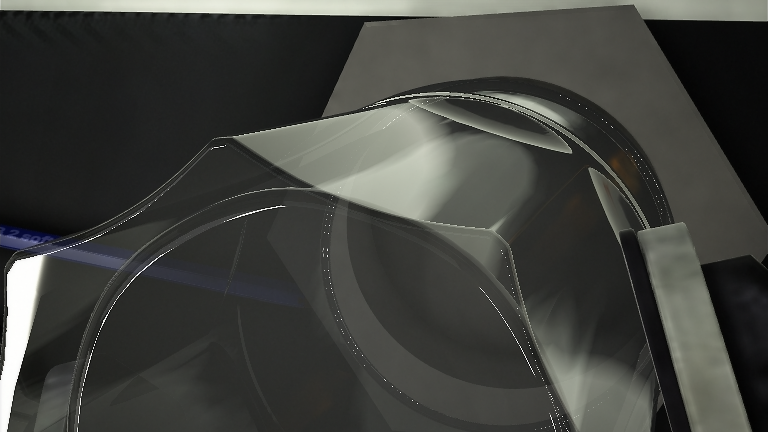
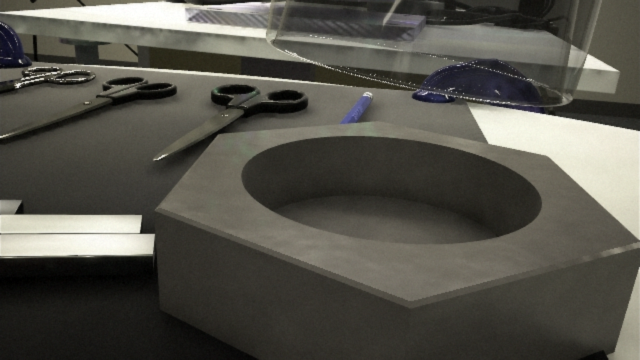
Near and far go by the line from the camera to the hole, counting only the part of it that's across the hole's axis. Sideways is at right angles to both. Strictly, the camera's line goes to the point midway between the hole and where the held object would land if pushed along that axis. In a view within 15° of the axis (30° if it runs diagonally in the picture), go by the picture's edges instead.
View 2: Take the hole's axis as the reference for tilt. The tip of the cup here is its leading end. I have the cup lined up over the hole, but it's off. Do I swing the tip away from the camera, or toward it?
Away from the camera.

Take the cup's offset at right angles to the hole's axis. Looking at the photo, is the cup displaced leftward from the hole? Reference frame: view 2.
No

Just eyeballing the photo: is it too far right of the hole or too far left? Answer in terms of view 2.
It's too far right.

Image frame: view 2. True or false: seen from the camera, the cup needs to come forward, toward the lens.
False

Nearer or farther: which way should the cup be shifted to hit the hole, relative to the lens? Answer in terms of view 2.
Farther

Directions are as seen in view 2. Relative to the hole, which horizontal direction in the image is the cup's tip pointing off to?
Left

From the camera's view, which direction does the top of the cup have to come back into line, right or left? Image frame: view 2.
Left

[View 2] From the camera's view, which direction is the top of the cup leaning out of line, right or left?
Right
